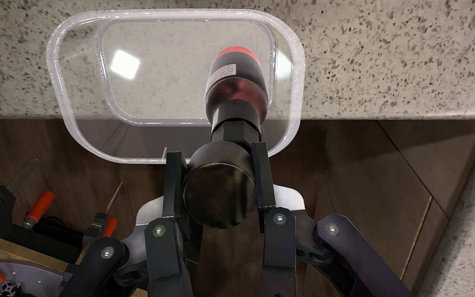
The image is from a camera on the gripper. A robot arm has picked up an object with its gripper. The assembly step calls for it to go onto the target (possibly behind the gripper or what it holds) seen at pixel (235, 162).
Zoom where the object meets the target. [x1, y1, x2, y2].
[160, 100, 290, 230]
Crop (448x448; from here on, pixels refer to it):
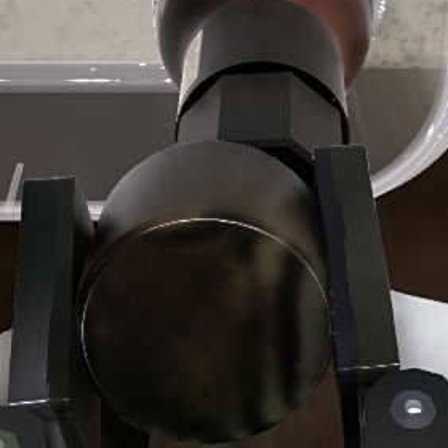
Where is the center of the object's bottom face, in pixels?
(211, 249)
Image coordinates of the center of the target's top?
(260, 214)
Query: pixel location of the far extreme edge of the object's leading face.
(207, 351)
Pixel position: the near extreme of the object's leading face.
(216, 139)
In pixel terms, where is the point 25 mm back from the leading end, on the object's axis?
(206, 335)
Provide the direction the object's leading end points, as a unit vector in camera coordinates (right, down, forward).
[-0.02, -0.37, 0.93]
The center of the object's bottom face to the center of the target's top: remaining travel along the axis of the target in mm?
12.5 mm
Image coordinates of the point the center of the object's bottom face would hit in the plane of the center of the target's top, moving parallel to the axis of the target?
(215, 202)
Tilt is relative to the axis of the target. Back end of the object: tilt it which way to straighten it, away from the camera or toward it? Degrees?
Away from the camera, 10°
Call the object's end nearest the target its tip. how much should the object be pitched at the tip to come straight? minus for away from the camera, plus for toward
+10°
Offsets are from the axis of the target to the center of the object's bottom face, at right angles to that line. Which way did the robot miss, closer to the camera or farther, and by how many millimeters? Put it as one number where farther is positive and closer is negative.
-1.7 mm
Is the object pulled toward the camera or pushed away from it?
pulled
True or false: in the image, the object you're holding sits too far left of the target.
True
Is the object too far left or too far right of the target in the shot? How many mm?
Left, 7.0 mm
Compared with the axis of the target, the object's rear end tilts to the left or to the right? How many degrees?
Right, 1 degree
